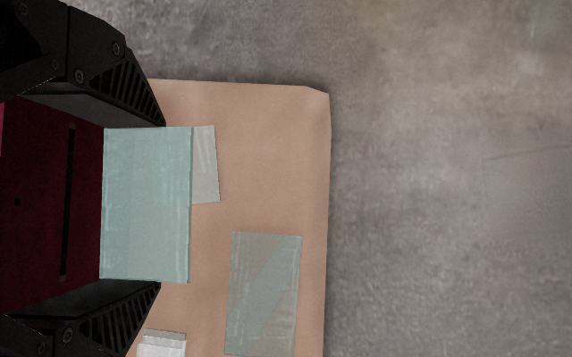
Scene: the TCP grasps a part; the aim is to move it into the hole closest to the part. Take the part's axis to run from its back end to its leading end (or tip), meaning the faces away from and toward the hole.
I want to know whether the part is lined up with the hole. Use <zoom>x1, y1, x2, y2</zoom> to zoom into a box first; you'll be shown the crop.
<zoom>0, 57, 300, 357</zoom>
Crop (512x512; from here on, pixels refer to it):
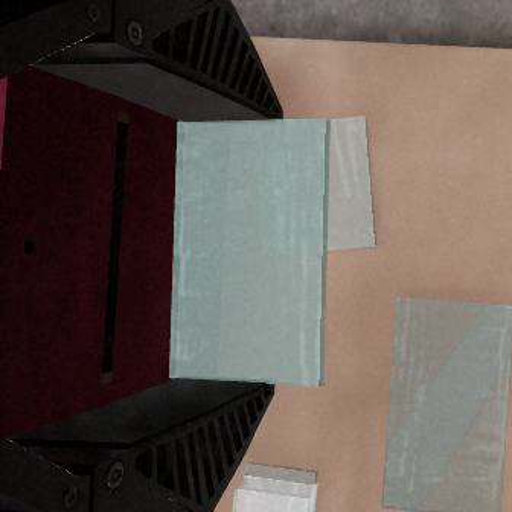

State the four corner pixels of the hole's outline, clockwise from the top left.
(118, 120), (128, 123), (112, 371), (101, 374)

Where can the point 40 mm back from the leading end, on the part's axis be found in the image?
(309, 251)

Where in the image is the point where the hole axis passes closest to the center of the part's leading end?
(187, 249)

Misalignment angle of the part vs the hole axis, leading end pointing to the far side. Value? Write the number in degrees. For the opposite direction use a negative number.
6

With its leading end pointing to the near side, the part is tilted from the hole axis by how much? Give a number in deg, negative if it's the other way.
-6

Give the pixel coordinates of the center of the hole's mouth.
(115, 246)

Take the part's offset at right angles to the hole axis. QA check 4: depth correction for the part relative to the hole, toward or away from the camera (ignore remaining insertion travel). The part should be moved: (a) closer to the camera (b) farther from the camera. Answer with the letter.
b

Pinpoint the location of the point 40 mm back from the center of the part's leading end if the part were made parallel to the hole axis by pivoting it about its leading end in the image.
(314, 254)

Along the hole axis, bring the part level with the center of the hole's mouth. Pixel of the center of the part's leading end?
(102, 245)

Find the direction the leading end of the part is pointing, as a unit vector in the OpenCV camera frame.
[-0.98, -0.01, 0.19]

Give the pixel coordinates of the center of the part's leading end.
(176, 248)
